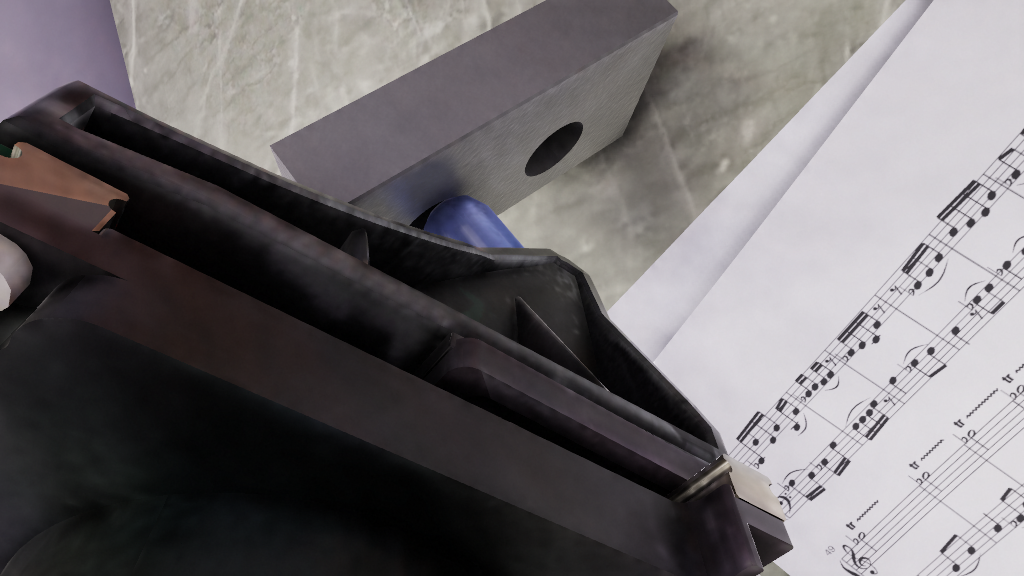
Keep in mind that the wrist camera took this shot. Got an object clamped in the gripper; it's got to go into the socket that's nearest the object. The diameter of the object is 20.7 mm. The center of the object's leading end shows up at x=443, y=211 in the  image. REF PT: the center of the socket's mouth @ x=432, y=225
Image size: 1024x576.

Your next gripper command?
Swing the object's tail end 3° away from the camera, pivoting on its leading end. Shift the object 4.9 mm left and 4.7 mm away from the camera. Then slide it straight in.

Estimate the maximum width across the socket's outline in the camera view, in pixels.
80 px

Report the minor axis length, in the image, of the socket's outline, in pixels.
30 px

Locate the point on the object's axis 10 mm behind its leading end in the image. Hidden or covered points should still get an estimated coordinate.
x=464, y=237

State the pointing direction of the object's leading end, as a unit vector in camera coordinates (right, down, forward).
[-0.62, -0.74, 0.28]

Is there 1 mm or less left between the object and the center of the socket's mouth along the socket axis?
Yes

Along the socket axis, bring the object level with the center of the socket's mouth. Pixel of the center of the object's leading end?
x=442, y=209
